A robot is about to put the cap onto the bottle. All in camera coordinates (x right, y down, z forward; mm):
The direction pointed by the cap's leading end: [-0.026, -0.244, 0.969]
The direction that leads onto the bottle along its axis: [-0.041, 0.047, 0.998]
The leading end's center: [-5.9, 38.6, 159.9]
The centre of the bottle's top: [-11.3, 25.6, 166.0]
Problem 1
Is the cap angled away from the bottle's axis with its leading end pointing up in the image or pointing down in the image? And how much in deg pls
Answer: 17° up

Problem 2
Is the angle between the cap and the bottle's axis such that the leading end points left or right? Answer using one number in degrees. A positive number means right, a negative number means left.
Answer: 1

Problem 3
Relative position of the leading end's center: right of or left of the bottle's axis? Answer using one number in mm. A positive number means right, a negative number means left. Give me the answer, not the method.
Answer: 5.2

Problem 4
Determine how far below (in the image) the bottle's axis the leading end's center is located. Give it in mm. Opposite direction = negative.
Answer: 13.3
